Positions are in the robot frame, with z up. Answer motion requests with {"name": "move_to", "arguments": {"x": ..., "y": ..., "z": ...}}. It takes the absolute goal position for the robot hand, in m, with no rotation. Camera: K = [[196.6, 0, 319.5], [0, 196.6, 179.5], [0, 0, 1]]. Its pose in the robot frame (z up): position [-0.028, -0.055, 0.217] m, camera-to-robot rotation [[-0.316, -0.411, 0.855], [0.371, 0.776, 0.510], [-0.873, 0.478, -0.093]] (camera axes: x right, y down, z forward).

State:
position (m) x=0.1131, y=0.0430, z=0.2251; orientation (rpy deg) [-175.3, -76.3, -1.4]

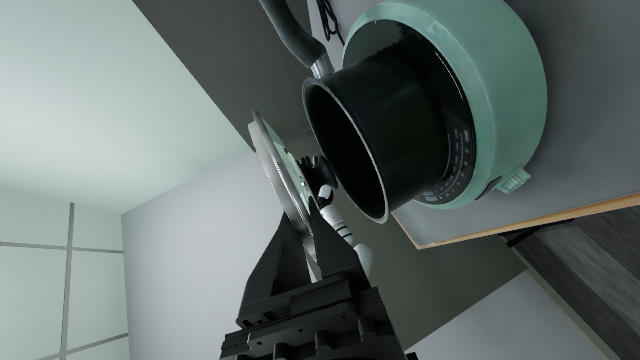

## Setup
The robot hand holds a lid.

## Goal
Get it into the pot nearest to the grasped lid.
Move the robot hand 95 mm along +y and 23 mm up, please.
{"name": "move_to", "arguments": {"x": 0.1131, "y": 0.1380, "z": 0.2481}}
